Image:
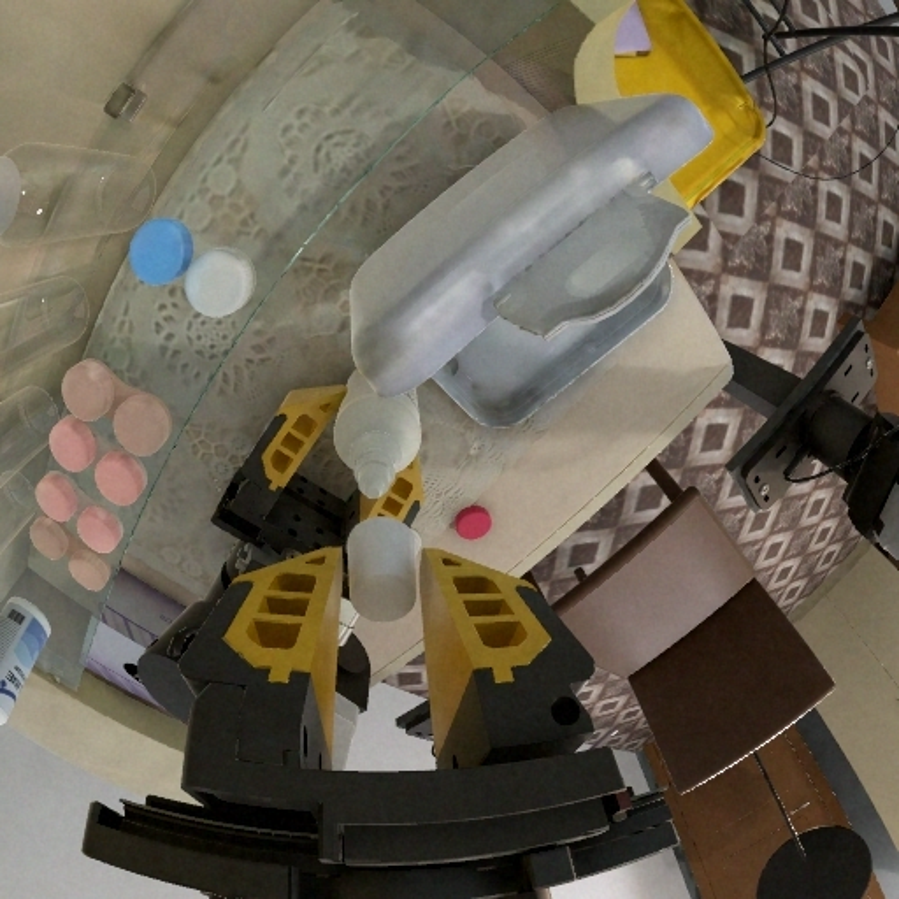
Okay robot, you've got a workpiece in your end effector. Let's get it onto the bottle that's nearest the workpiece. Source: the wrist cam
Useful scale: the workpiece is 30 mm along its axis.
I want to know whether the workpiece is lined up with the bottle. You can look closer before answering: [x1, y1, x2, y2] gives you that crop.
[310, 440, 490, 620]
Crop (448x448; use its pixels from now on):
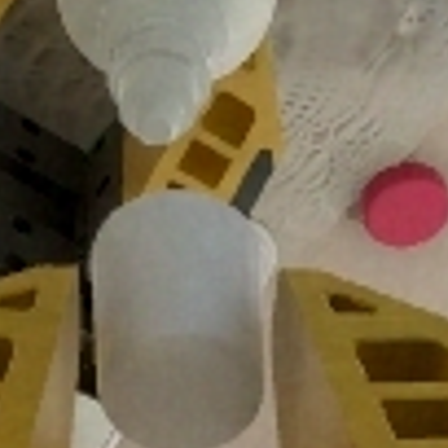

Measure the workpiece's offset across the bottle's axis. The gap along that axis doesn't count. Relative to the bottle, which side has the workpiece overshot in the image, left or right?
Right

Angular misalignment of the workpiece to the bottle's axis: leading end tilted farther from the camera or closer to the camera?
farther

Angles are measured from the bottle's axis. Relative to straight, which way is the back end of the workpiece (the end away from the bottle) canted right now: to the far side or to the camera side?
Camera side

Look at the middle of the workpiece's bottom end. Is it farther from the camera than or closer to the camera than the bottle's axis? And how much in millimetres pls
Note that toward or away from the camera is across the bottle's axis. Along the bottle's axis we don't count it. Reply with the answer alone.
farther, 4.6 mm

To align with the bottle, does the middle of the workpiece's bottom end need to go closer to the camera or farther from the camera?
closer

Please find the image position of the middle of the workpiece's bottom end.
(177, 263)

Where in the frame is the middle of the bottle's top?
(156, 131)

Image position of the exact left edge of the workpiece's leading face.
(90, 261)

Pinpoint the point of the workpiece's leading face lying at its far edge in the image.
(176, 332)

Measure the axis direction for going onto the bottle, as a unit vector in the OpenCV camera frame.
[-0.12, -0.47, 0.87]

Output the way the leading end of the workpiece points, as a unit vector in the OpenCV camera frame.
[-0.15, -0.35, 0.92]

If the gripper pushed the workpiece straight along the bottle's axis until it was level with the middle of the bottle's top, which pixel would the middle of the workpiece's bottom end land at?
(177, 155)

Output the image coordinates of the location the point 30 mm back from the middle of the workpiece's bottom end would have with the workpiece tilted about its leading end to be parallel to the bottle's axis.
(178, 421)
